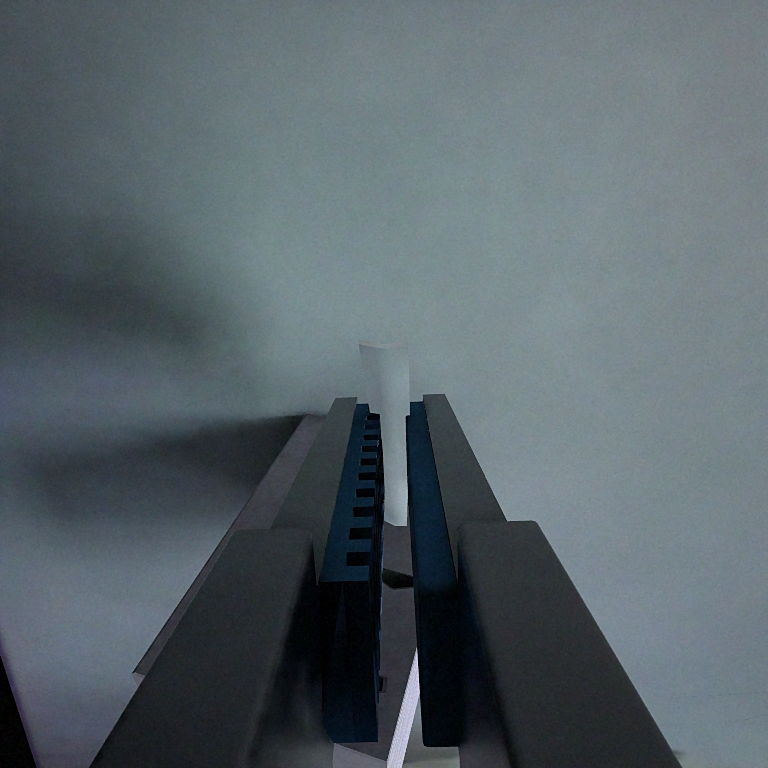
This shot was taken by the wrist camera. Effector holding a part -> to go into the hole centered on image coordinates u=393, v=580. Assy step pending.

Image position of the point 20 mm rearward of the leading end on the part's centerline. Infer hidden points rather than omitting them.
(390, 466)

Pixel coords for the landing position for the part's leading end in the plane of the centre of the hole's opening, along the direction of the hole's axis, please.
(393, 547)

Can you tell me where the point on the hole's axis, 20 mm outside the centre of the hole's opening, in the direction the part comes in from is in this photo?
(397, 509)

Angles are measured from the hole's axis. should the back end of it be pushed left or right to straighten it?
right

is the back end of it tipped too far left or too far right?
left

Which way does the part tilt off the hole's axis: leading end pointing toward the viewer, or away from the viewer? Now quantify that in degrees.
13° away

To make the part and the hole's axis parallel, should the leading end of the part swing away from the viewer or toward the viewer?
Toward

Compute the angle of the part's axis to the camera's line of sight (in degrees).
28

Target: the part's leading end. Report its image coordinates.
(394, 522)

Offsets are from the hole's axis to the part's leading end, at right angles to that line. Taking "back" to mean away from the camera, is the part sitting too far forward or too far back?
too far back

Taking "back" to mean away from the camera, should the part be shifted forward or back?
forward

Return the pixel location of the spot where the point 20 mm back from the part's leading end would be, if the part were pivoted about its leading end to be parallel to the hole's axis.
(398, 446)

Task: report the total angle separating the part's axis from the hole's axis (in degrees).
13
